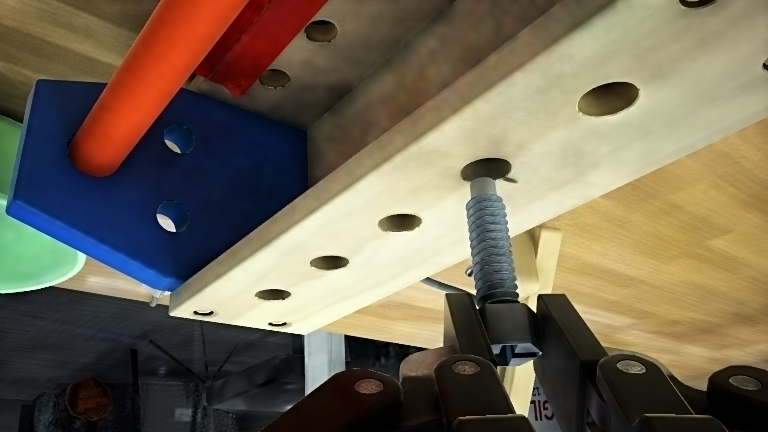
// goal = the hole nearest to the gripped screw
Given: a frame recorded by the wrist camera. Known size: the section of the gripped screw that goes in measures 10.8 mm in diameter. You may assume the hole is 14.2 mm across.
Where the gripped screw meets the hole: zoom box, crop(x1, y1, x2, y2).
crop(370, 90, 590, 310)
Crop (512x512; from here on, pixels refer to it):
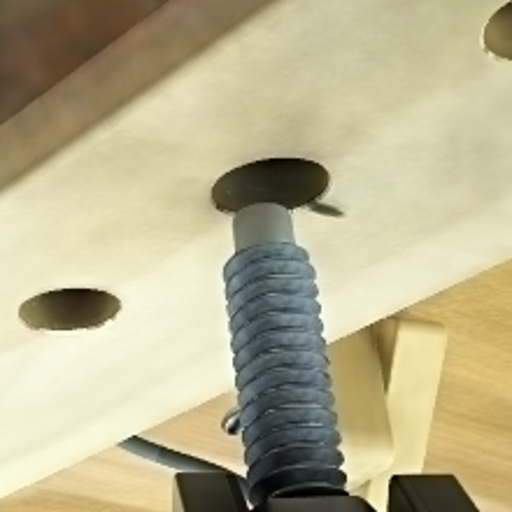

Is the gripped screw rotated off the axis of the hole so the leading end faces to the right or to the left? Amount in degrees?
1° right

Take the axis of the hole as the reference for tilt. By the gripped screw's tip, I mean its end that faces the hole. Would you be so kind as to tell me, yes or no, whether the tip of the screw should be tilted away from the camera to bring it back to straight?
No

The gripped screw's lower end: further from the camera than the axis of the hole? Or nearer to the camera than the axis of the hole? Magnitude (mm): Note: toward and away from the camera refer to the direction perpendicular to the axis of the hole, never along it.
2.1 mm further

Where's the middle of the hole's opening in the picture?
(270, 188)

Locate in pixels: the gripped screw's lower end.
(261, 217)

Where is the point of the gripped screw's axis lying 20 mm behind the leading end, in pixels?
(280, 359)

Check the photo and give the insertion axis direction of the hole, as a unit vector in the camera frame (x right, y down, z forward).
[-0.06, -0.90, 0.44]

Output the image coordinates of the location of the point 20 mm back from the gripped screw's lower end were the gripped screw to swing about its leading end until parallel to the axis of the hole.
(283, 366)

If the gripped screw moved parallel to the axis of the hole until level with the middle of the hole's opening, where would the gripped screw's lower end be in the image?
(258, 198)
